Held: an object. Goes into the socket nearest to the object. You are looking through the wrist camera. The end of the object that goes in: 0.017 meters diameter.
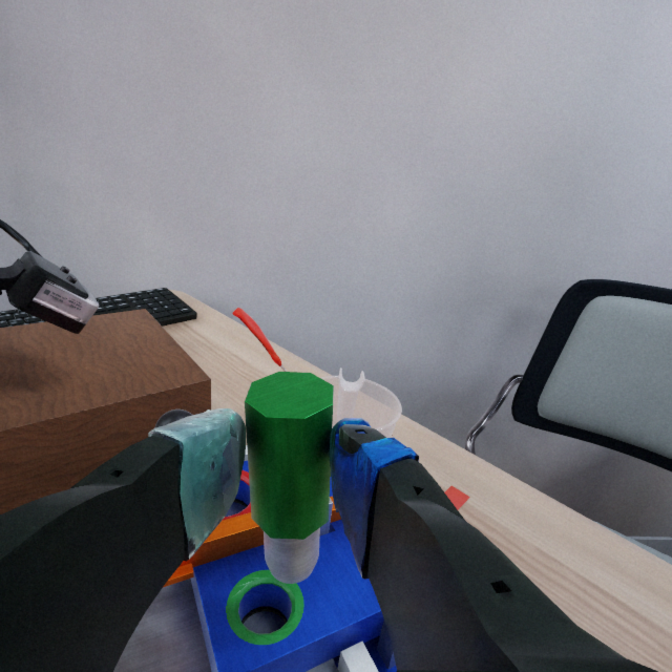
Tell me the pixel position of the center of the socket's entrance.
(265, 604)
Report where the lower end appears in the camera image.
(292, 563)
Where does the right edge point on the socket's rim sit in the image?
(294, 605)
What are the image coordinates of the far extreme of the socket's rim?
(268, 578)
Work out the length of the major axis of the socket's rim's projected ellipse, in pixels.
58 px
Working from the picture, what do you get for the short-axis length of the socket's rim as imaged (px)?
53 px
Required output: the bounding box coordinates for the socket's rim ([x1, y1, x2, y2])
[236, 578, 293, 633]
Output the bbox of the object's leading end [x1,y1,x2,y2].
[268, 543, 315, 585]
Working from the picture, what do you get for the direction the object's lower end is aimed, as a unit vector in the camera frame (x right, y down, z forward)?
[-0.04, 0.91, 0.42]
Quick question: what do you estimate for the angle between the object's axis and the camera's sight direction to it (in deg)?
38 degrees
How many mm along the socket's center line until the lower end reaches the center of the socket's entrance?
27 mm
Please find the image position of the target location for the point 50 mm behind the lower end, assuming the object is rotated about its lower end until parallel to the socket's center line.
(305, 435)
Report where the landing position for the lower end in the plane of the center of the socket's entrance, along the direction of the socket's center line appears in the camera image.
(286, 618)
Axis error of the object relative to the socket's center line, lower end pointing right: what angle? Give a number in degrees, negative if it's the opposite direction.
4
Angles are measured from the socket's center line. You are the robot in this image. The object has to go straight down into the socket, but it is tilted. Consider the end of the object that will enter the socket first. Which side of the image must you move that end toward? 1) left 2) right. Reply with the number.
1
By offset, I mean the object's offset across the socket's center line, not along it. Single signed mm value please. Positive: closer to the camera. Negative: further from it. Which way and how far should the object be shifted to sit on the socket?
-5
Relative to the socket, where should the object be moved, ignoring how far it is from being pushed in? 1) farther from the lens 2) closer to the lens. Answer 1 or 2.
1
